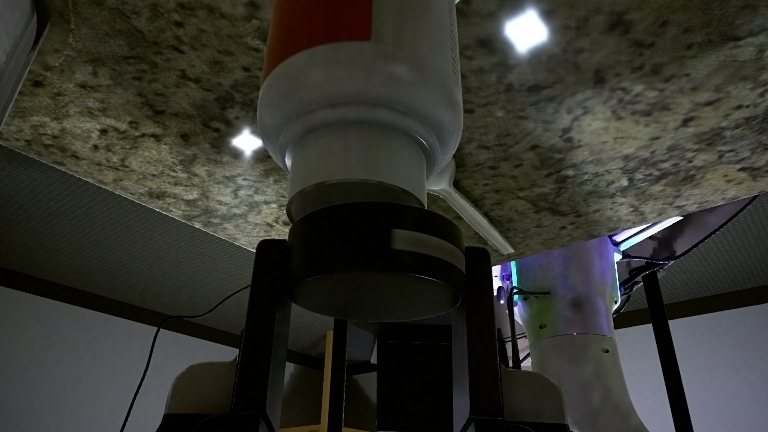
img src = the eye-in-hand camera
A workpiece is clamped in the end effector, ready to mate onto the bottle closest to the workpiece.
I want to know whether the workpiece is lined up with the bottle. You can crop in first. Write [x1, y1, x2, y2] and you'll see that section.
[240, 100, 510, 370]
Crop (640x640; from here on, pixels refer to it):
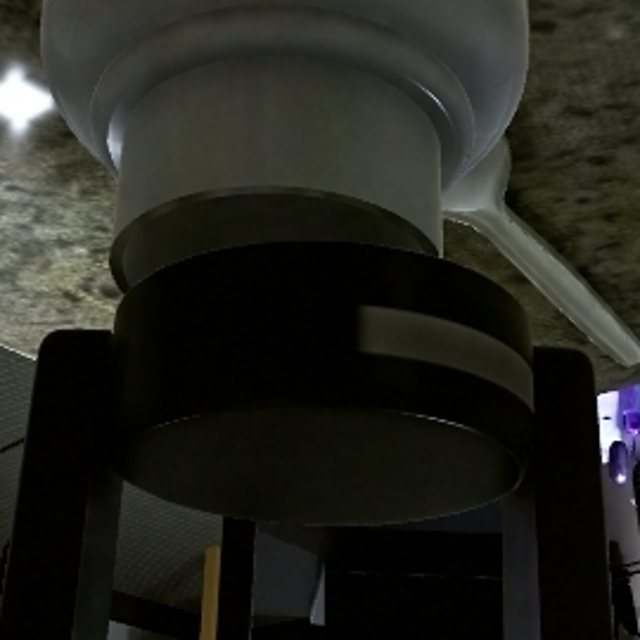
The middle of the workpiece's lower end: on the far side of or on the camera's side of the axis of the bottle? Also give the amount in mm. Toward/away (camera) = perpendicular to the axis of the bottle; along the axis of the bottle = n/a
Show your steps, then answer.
Leading end at (323, 331), bottle at (277, 275)
Gap along the axis ≈ 3.5 mm
Pushed straight on, it lands at (324, 299)
Its miss has a component of 21.8 px away from the camera
Scale that way ≈ 4.88 px/mm
Offset = 21.8 / 4.88 = 4.5 mm
=> 4.5 mm to the far side
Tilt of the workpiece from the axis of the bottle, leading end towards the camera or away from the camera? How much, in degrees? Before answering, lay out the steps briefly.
Leading end at (323, 331)
10 mm back along its center line: (320, 429)
If it were straight, that would be at (320, 427)
The difference has a component of 2.3 px away from the camera
At about 4.04 px/mm, that's 2.3 / 4.04 = 0.6 mm
Its rear end leans asin(0.6 / 10) = 3° that way, so its leading end points towards the camera
=> 3° towards
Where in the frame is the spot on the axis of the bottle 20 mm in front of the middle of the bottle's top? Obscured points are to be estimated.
(267, 476)
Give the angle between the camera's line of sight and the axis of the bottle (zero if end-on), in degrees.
61
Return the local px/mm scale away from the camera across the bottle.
5.0
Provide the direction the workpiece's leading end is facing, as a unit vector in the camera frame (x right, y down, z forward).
[0.02, -0.90, 0.43]
